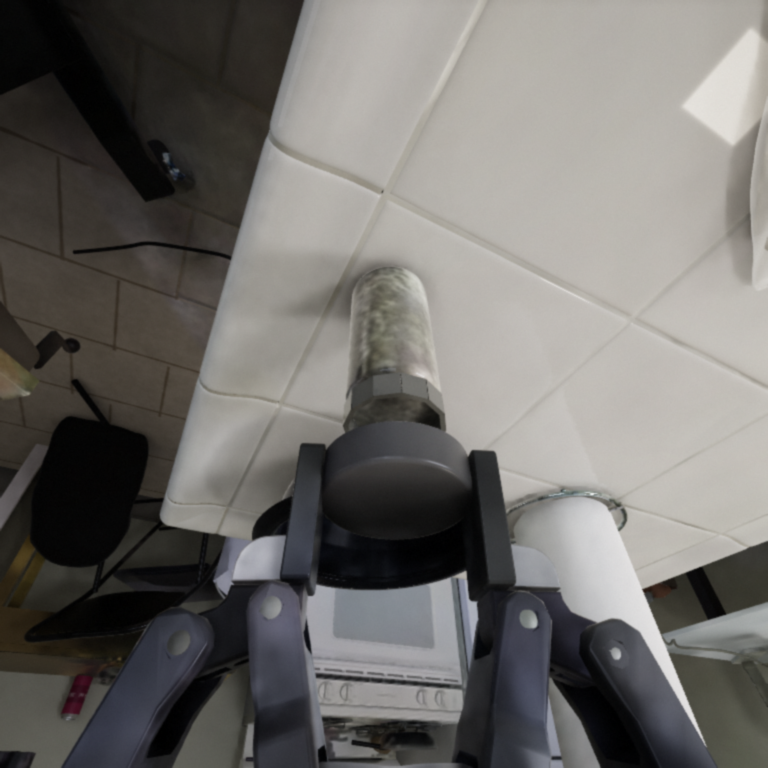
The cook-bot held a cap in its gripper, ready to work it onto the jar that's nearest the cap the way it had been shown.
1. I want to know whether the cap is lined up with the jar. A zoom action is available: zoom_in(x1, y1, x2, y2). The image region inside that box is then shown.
zoom_in(260, 270, 570, 580)
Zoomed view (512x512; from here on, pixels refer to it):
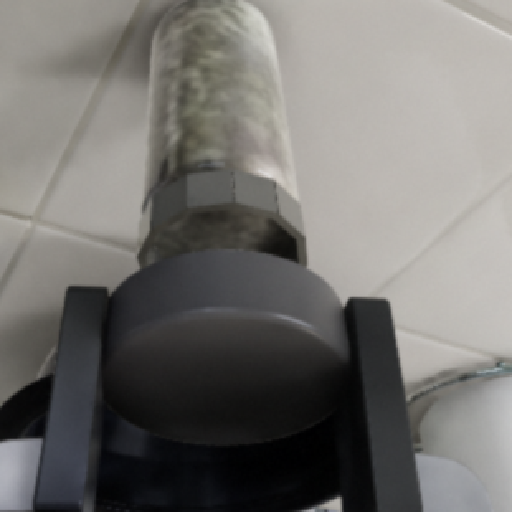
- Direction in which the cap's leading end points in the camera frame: [0.00, -0.71, 0.71]
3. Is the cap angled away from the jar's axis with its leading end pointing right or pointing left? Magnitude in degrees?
Right, 1 deg
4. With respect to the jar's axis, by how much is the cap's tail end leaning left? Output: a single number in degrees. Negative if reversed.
1
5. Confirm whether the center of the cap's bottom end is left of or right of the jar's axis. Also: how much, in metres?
Left, 0.0005 m
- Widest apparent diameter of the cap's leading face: 242 px
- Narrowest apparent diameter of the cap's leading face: 139 px
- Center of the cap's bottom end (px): [223, 326]
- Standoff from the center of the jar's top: 0.0278 m
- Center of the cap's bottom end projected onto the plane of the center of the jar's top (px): [218, 215]
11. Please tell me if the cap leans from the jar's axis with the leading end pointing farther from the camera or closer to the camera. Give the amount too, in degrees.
Farther, 1 deg
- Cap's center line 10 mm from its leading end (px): [224, 373]
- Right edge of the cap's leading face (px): [344, 323]
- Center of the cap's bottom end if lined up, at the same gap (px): [227, 369]
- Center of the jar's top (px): [223, 262]
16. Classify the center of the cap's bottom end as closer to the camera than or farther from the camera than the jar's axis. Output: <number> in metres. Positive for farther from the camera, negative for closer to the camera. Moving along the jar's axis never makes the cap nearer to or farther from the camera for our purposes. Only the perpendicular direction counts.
-0.0161
